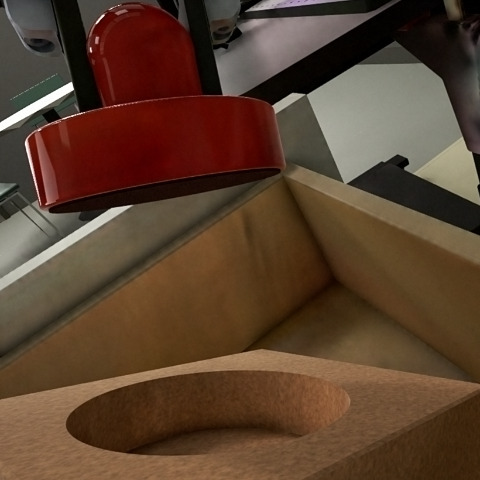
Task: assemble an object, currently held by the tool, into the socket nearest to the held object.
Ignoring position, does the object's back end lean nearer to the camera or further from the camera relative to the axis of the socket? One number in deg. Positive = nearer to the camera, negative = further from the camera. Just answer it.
6
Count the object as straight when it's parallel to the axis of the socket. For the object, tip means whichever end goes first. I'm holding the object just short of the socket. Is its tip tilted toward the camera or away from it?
Away from the camera.
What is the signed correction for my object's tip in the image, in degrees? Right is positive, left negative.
-11°
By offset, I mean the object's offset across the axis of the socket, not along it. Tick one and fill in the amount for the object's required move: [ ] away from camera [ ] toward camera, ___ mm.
Toward camera, 17.6 mm
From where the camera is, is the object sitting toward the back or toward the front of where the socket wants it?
back
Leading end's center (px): (172, 192)
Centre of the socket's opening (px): (215, 400)
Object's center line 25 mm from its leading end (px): (155, 113)
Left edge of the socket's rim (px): (70, 413)
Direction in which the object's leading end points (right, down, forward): [0.19, 0.98, 0.11]
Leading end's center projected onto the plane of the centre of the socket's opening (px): (174, 388)
